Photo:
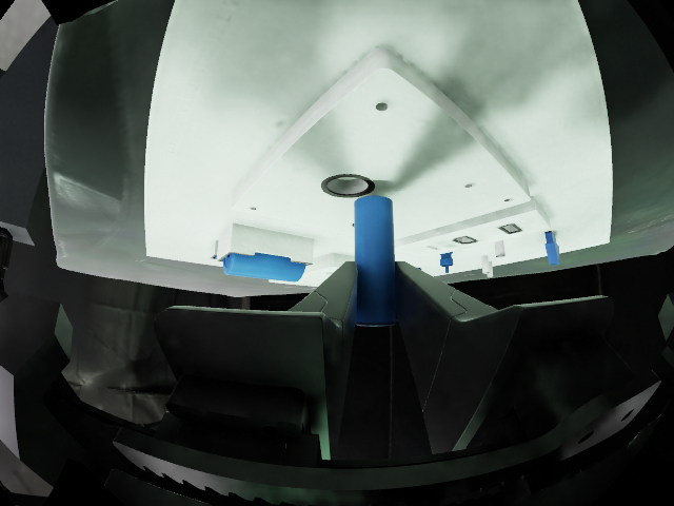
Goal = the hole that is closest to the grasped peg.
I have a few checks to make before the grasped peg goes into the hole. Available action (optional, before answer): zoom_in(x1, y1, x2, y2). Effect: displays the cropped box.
zoom_in(260, 140, 490, 370)
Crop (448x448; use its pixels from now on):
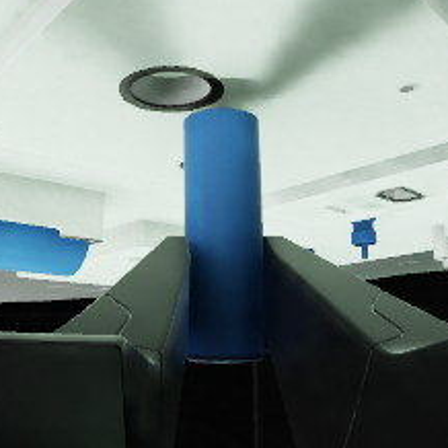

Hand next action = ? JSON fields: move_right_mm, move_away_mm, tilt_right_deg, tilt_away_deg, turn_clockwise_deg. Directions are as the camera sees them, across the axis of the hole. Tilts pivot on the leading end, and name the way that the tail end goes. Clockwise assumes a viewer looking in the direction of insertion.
{"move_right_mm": -10.5, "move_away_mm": -1.8, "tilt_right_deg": 0, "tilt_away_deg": -5, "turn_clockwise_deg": 0}
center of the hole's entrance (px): [170, 91]
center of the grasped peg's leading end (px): [220, 119]
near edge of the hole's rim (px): [167, 71]
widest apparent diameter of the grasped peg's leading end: 75 px
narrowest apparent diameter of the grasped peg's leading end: 24 px
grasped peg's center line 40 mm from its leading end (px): [224, 312]
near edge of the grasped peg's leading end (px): [222, 106]
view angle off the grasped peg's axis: 71°
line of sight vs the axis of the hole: 63°
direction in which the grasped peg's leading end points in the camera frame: [0.00, -0.99, 0.15]
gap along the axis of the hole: 6 mm
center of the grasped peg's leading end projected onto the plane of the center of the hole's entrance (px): [219, 93]
